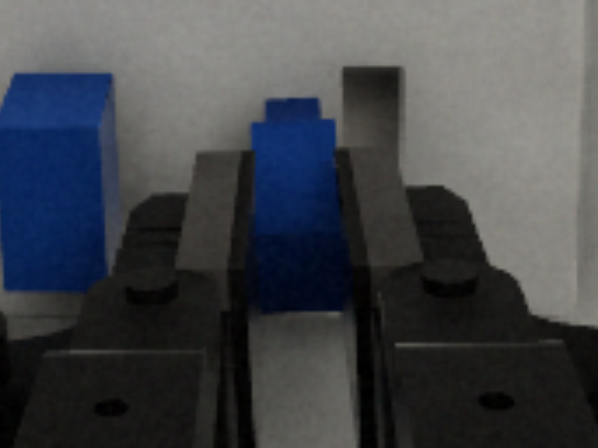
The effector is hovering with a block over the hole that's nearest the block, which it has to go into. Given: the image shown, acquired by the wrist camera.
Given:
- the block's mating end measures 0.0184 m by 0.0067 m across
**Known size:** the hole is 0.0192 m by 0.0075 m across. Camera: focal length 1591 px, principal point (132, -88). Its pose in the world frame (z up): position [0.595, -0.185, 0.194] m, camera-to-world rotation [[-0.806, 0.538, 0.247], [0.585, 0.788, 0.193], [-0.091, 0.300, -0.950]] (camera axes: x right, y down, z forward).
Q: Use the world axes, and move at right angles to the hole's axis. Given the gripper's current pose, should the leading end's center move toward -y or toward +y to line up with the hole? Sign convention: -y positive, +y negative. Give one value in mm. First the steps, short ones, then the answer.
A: Move to the right ≈ 9.7 mm, along [-0.86, 0.51, 0.00]
Move away from the viewer ≈ -2.9 mm, along [0.51, 0.86, 0.00]
y: 9.7 × 0.51 + -2.9 × 0.86 = 2.5 mm
Final answer: -2.5
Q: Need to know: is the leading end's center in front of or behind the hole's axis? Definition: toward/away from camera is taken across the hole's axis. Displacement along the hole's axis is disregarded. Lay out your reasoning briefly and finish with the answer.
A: Leading end at (296, 167), hole at (374, 140)
Gap along the axis ≈ 0.2 mm
Pushed straight in, it lands at (296, 166)
Its miss has a component of 21.8 px away from the viewer
Scale that way ≈ 7.41 px/mm
Offset = 21.8 / 7.41 = 2.9 mm
Final answer: behind
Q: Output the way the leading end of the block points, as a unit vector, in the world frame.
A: [0.01, 0.00, -1.00]
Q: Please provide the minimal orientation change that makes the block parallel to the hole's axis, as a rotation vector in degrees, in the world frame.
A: [0, 1, 0]
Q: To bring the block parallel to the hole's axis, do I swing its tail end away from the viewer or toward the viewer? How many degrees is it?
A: 0°
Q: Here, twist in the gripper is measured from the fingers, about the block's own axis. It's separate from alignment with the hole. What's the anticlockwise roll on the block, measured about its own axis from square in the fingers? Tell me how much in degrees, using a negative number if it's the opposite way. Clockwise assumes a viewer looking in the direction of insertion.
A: 0
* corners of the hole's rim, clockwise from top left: (340, 69), (403, 67), (406, 210), (345, 212)
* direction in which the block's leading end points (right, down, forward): [0.08, -0.29, 0.95]
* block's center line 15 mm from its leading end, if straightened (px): (296, 226)
